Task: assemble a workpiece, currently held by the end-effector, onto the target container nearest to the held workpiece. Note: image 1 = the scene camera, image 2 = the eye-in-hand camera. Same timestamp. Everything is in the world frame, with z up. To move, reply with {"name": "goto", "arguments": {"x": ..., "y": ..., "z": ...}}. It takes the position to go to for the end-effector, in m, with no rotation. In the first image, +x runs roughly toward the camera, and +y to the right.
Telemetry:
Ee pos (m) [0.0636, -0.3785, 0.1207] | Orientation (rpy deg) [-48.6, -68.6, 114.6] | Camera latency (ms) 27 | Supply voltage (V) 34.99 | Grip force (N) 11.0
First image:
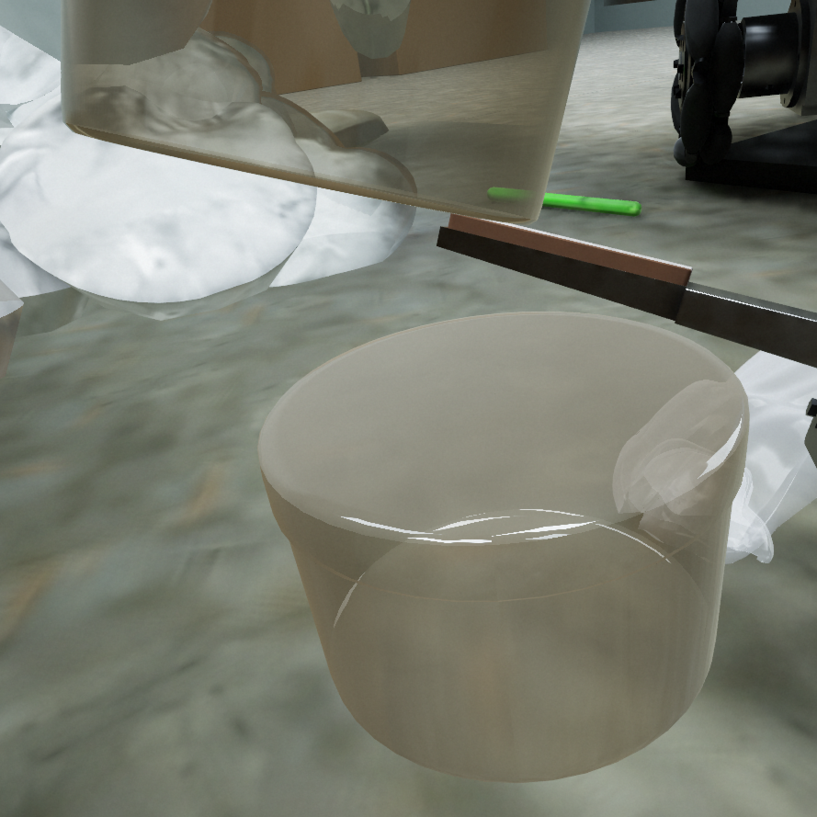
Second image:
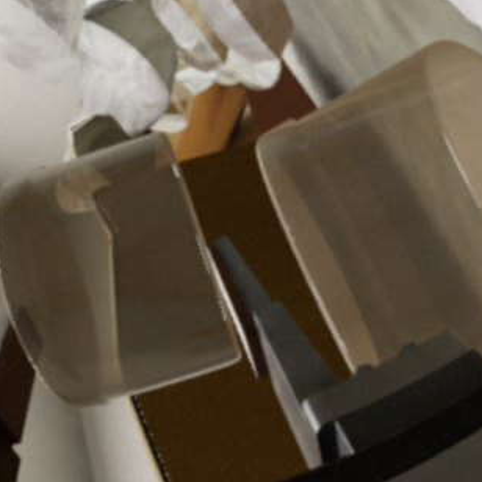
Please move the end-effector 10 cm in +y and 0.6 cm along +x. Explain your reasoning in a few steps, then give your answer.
Now at [0.0636, -0.3785, 0.1207]
Move by [0.0060, 0.1000, 0.0000]
x: 0.0636 + 0.0060 = 0.0696
y: -0.3785 + 0.1000 = -0.2785
z: 0.1207 + 0.0000 = 0.1207
Answer: {"name": "goto", "arguments": {"x": 0.0696, "y": -0.2785, "z": 0.1207}}
